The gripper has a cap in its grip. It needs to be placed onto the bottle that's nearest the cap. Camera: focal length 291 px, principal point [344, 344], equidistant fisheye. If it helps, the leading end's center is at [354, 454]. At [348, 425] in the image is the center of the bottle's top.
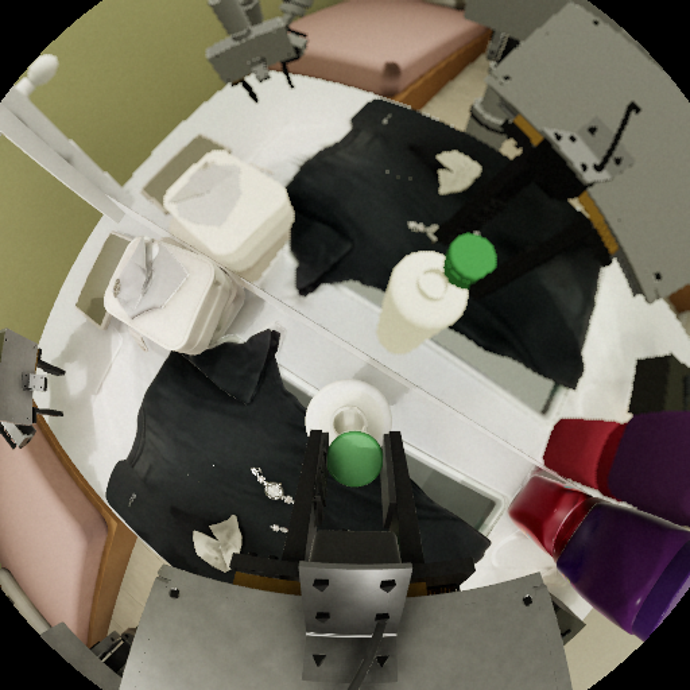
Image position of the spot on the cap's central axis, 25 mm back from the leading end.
[354, 459]

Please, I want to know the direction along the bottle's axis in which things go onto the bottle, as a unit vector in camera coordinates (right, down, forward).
[0.03, 0.14, 0.99]

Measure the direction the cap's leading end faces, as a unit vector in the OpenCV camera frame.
[0.03, 0.25, 0.97]

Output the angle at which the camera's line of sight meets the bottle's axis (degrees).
8 degrees

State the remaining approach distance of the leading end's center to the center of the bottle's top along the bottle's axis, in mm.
Hard to tell from nearly end-on: probably 5 to 27 mm. A look from the side would settle it.

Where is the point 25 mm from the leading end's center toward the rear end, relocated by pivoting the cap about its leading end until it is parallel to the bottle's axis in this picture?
[354, 464]

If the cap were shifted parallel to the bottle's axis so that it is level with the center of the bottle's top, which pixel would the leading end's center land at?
[354, 448]

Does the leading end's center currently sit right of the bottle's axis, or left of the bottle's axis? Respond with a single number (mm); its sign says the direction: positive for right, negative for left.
4.4

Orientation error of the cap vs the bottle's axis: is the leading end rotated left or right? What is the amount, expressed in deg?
0 degrees

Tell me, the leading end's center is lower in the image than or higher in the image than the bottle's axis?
Lower

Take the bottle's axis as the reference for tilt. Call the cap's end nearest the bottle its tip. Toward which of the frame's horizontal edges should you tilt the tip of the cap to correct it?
Toward the top edge
